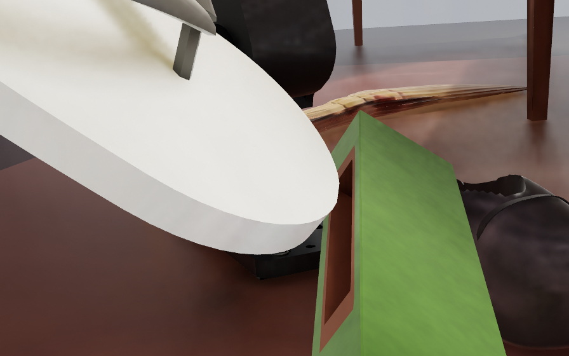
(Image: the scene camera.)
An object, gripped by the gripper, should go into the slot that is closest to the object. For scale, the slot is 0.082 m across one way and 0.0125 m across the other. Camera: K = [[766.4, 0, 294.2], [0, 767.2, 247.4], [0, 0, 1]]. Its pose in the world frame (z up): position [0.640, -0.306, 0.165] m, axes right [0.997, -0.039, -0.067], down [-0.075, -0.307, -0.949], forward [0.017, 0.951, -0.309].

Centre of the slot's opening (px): [340, 229]
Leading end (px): [327, 203]
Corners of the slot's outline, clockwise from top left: [352, 158], [350, 289], [323, 326], [332, 187]
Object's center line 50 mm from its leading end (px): [181, 109]
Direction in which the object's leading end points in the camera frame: [0.82, 0.51, 0.24]
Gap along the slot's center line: 5 mm
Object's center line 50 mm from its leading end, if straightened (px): [176, 118]
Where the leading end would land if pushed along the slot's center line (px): [342, 212]

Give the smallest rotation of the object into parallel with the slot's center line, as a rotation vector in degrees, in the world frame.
[-1, -4, -2]

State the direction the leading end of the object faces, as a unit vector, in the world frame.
[0.79, 0.04, -0.61]

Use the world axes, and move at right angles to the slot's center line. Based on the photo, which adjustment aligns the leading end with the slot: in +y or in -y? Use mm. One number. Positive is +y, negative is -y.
-9

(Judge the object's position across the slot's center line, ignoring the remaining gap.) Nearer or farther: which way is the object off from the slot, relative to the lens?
Farther

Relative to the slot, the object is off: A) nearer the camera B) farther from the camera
B

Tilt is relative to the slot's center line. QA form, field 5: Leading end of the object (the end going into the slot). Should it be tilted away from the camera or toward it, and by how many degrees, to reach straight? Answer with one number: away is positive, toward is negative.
-3.2°

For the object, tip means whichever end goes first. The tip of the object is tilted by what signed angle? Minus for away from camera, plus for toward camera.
-3.2°

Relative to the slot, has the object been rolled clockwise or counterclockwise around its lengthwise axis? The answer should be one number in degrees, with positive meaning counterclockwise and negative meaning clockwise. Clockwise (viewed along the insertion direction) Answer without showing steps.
-3.5
